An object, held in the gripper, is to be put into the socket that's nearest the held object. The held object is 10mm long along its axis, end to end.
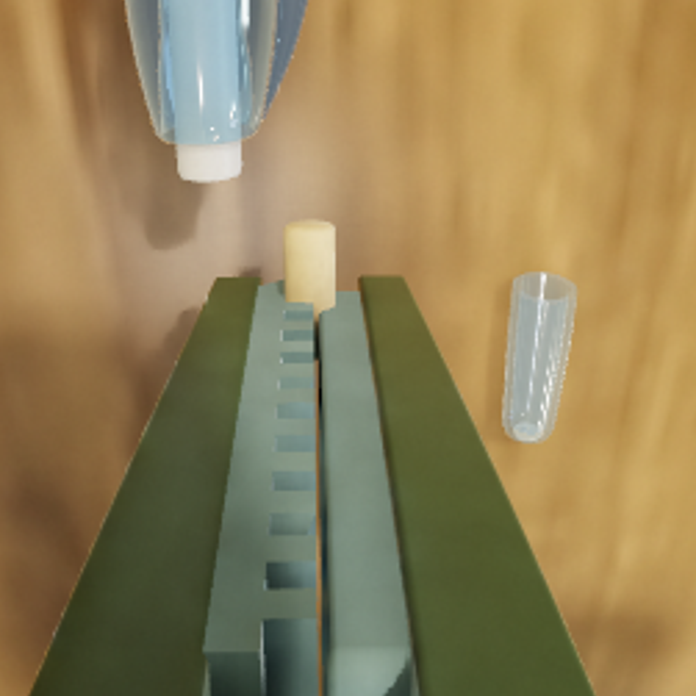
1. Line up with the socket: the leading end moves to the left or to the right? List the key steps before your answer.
Leading end at [309, 224], socket at [210, 172]
Gap along the axis ≈ 4.1 mm
Pushed straight in, it lands at [307, 168]
Its miss has a component of 98.0 px to the right
Scale that way ≈ 14.9 px/mm
Offset = 98.0 / 14.9 = 6.6 mm
Answer: Left

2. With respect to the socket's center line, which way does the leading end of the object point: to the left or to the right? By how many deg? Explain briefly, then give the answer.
Leading end at [309, 224]
10 mm back along its center line: [310, 360]
If it were straight, that would be at [311, 352]
The difference has a component of 1.8 px to the left
At about 13.76 px/mm, that's 1.8 / 13.76 = 0.1 mm
Its rear end leans asin(0.1 / 10) = 1° that way, so its leading end points to the right
Answer: Right, 1°
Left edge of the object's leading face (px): [283, 225]
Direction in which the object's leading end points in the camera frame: [-0.02, -0.87, -0.48]
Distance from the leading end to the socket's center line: 6.6 mm
